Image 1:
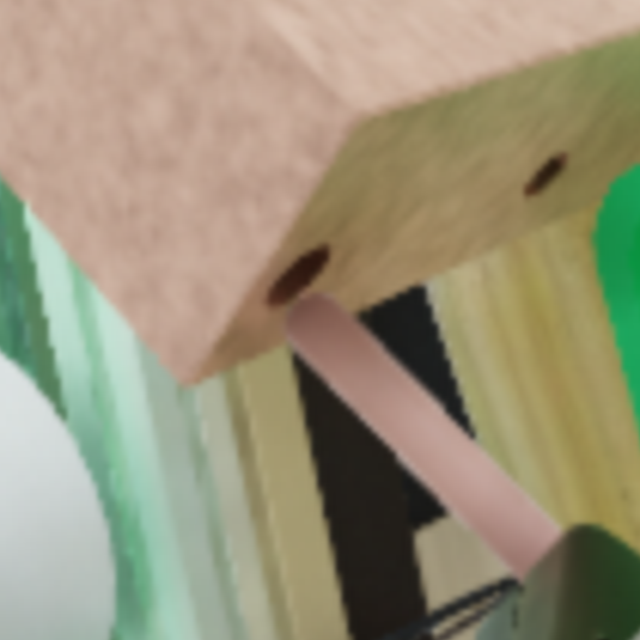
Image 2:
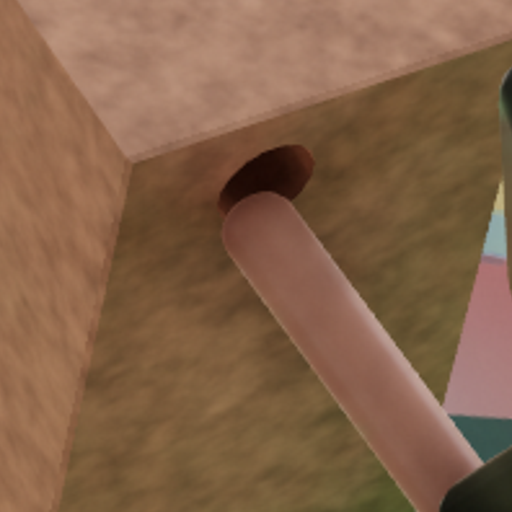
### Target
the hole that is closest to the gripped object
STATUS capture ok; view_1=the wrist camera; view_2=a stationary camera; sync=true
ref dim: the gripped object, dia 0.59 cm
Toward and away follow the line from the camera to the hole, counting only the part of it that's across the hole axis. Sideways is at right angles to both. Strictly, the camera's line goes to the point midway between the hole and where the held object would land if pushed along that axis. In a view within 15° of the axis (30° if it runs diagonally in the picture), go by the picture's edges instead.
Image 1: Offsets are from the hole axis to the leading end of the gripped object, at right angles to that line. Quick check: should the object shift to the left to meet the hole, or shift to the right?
It should shift to the right.
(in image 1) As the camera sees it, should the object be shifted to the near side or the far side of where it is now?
the near side
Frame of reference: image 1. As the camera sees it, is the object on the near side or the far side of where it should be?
the far side
